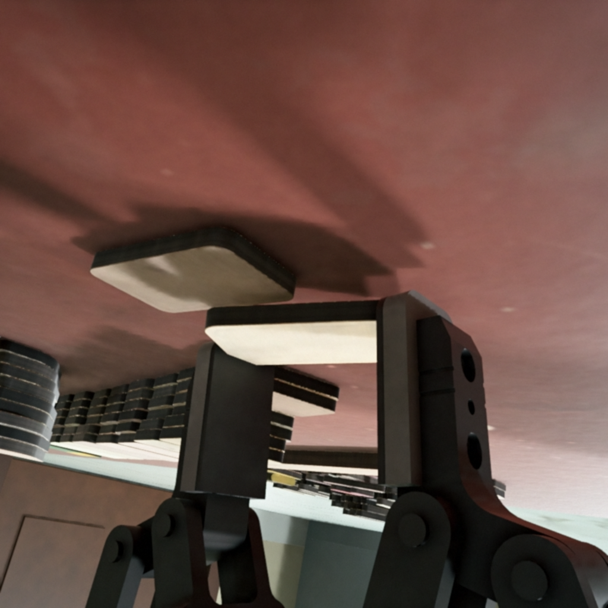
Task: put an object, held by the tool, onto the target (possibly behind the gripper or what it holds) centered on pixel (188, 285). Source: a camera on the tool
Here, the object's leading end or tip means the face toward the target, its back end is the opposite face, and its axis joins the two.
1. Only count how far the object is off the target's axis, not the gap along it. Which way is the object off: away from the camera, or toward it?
toward
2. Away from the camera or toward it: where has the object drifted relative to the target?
Toward it
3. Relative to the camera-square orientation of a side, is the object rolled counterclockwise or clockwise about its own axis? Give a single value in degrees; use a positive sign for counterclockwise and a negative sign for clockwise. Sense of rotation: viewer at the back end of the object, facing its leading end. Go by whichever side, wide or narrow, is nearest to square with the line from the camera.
12
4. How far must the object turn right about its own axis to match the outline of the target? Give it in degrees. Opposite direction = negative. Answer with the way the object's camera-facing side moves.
-22
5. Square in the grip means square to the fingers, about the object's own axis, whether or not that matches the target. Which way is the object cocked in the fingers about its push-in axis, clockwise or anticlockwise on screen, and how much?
clockwise, 27°
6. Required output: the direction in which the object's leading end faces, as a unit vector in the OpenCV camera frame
[0.05, -0.92, 0.39]
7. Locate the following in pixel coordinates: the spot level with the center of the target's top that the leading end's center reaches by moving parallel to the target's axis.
[321, 306]
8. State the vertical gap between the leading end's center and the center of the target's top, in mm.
5 mm
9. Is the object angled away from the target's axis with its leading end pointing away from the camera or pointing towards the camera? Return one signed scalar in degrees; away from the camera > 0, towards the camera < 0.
3
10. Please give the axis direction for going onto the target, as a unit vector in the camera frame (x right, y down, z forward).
[0.17, -0.92, 0.36]
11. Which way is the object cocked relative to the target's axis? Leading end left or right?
left
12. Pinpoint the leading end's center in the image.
[317, 326]
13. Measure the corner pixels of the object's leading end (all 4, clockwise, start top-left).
[201, 306], [417, 297], [421, 343], [240, 348]
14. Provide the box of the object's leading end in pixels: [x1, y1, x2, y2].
[201, 297, 421, 348]
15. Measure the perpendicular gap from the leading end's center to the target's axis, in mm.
33 mm
